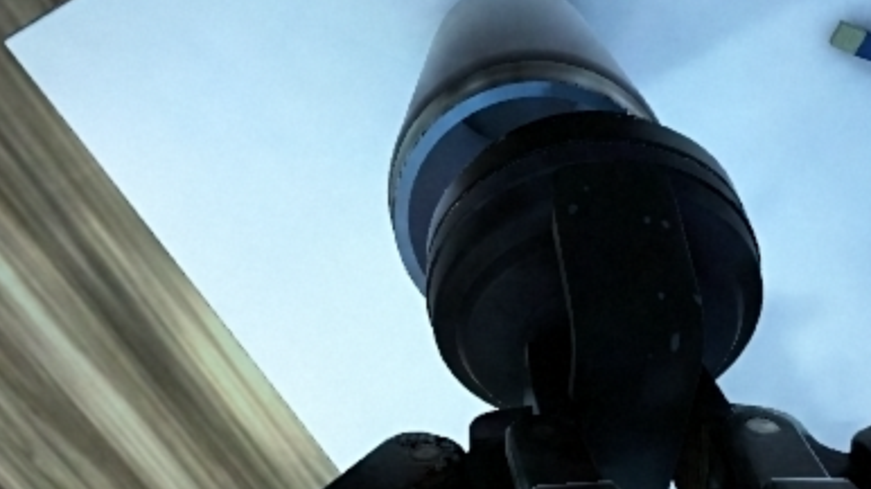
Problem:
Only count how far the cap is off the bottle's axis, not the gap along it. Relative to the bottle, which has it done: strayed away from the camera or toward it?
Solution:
toward
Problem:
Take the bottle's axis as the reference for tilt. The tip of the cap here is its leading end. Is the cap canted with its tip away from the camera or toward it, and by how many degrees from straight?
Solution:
Tip toward the camera, 16°
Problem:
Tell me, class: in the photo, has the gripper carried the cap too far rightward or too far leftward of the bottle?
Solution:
It has carried it too far rightward.
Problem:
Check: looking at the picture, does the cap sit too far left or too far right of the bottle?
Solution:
Too far right
